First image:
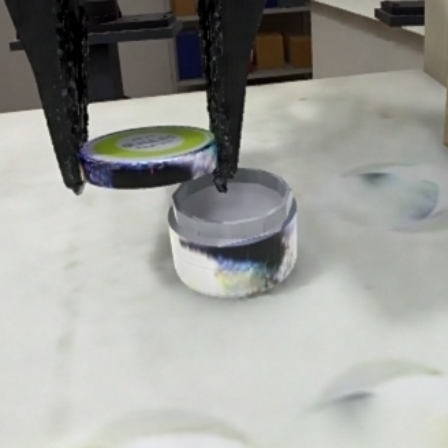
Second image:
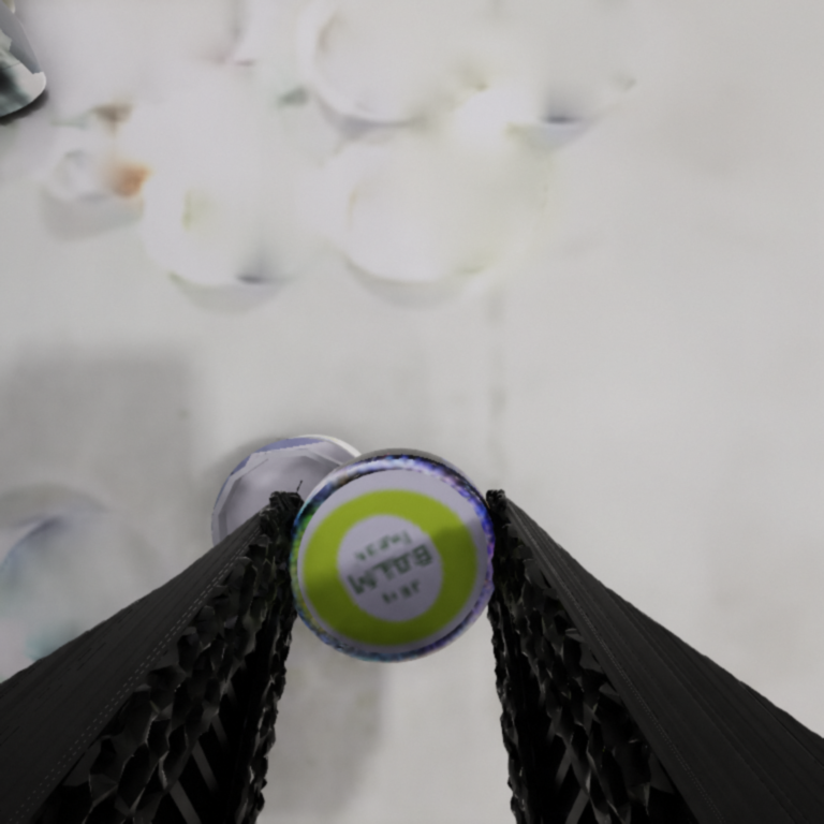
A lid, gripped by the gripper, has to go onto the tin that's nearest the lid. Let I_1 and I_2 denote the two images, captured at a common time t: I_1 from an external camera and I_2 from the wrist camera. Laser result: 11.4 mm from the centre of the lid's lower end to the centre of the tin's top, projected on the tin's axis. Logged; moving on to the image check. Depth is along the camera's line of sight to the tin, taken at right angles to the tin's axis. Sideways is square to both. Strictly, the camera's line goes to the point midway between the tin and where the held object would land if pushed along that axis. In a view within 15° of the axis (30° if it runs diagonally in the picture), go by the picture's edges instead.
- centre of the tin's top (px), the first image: [231, 192]
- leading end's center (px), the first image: [150, 164]
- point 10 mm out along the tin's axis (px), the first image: [228, 162]
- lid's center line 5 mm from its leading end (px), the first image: [148, 148]
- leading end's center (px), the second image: [393, 549]
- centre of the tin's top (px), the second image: [291, 528]
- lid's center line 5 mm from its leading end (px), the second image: [392, 560]
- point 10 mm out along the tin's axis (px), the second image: [281, 540]
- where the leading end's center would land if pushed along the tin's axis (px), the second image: [392, 534]
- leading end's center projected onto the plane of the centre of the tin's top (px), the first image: [155, 199]

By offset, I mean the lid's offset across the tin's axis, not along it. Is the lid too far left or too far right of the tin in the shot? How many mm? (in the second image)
Right, 21.5 mm

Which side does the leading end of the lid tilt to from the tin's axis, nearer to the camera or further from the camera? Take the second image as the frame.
nearer

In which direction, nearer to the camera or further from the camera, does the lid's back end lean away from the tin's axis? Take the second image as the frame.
further
